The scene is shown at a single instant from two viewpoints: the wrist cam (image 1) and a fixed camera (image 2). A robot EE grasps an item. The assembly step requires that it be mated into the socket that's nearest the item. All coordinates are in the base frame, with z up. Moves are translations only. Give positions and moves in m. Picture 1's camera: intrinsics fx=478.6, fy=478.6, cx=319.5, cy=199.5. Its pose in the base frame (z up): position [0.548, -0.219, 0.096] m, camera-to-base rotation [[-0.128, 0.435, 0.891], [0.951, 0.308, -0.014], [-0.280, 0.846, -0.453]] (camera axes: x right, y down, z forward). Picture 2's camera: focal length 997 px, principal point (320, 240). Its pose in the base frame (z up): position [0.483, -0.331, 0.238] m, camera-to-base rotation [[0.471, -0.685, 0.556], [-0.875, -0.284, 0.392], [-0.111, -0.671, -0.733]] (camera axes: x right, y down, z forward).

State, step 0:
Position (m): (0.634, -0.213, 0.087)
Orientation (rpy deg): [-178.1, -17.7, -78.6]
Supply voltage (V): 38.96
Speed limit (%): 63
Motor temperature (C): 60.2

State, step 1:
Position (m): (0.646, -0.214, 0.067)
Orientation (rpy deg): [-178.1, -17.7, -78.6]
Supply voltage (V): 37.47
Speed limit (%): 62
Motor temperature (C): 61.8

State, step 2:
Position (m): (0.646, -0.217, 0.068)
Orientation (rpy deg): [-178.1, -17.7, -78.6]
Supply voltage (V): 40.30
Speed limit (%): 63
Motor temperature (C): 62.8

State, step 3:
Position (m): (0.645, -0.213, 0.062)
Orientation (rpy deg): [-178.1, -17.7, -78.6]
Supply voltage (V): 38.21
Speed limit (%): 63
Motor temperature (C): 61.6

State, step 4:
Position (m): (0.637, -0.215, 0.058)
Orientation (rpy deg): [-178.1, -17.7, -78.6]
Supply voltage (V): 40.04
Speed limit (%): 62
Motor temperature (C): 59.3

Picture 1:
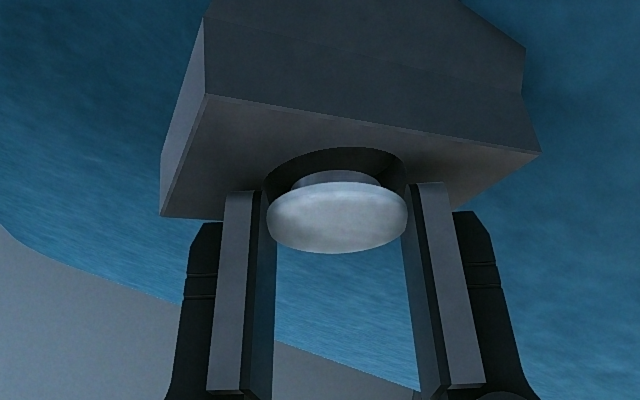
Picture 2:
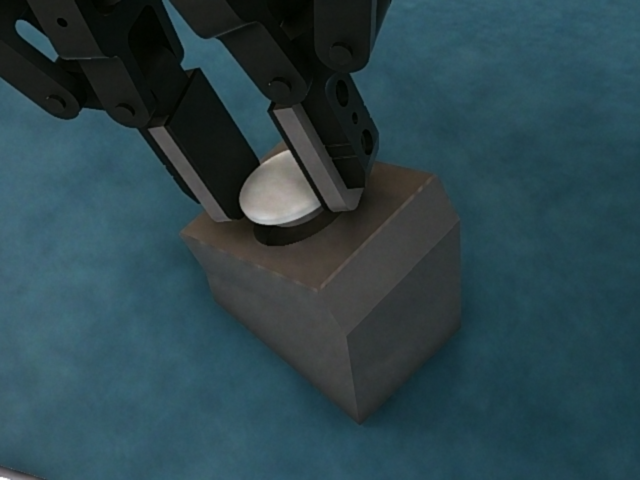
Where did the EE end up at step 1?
(0.646, -0.214, 0.067)
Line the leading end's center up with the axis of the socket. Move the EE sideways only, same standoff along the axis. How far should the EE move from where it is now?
(0.000, 0.000, 0.000)
